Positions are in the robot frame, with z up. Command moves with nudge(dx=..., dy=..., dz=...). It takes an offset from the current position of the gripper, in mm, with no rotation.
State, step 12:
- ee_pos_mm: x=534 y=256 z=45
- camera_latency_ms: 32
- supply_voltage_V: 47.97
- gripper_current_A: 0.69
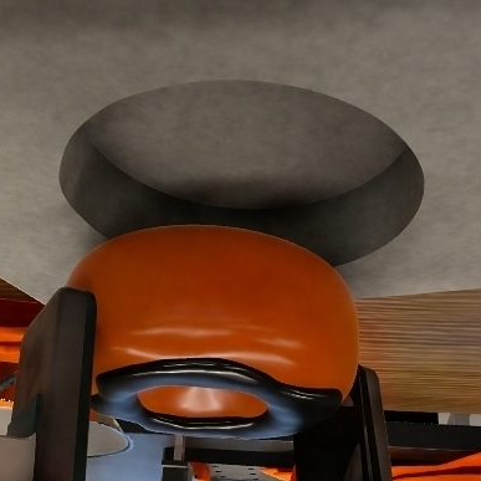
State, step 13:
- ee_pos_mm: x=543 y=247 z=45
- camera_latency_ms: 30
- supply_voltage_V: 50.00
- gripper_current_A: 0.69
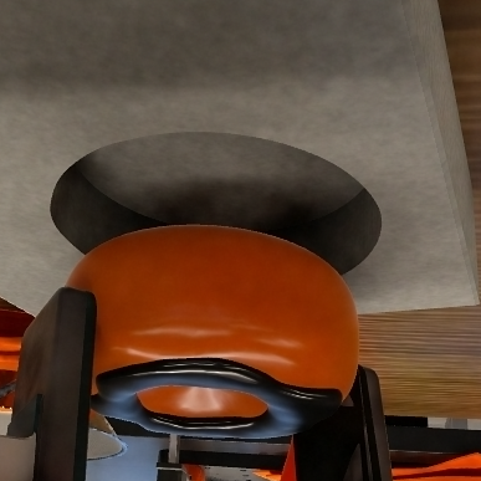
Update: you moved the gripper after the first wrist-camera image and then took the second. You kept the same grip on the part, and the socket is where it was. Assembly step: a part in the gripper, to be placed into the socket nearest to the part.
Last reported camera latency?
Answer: 30 ms

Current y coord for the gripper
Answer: 247

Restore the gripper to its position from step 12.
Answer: nudge(dx=-9, dy=9, dz=0)
